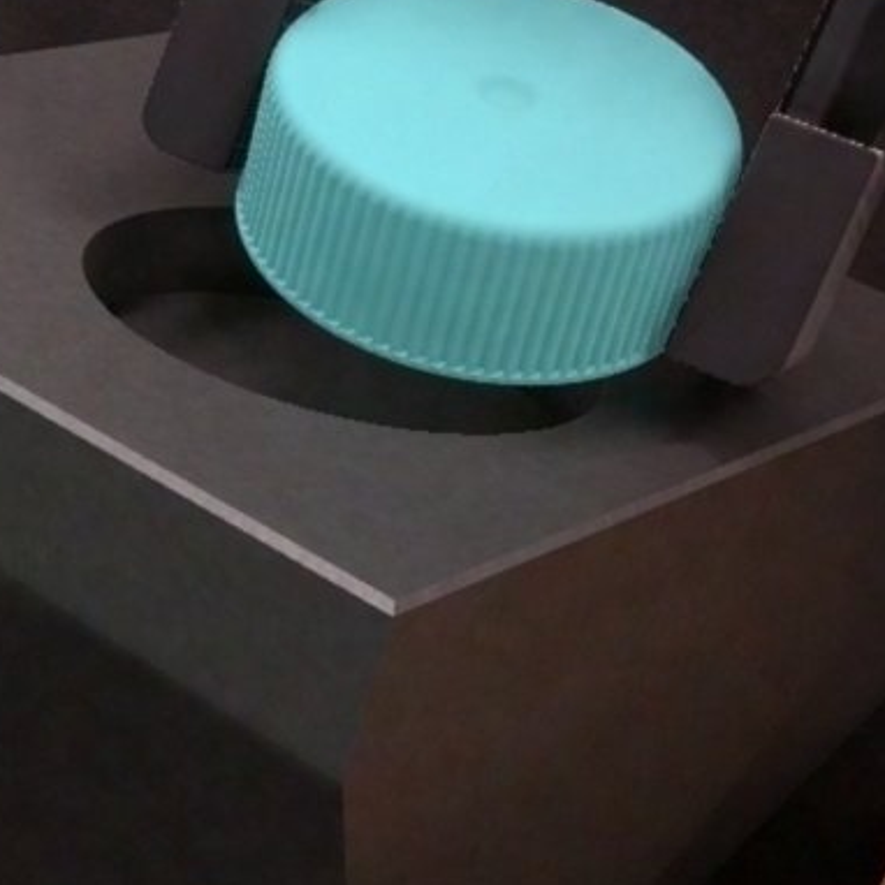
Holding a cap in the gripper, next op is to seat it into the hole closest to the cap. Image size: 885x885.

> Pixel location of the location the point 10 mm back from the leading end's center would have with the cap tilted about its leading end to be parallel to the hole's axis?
(505, 109)
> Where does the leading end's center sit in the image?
(468, 235)
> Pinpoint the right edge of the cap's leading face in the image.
(704, 291)
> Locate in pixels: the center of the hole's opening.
(343, 311)
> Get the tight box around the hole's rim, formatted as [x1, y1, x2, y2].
[82, 207, 608, 434]
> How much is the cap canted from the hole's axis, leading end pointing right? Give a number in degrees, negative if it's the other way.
1
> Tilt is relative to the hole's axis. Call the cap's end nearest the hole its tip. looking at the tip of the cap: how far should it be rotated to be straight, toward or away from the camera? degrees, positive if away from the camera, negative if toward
-16°
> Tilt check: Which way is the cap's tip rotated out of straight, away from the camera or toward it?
The tip is rotated 16° away from the camera.
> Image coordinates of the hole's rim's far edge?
(371, 229)
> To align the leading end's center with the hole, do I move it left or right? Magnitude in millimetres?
7.4 mm left
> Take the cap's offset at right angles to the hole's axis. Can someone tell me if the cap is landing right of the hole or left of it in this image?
It's landing right of it.
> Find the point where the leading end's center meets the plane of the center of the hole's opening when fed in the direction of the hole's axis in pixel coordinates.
(443, 320)
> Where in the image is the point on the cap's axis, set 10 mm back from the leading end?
(498, 124)
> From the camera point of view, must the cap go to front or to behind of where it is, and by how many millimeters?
To front, 3.7 mm
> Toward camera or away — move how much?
3.7 mm toward the camera.
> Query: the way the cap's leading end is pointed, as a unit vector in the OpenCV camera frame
[-0.07, 0.74, 0.67]
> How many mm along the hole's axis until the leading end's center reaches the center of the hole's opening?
7.0 mm
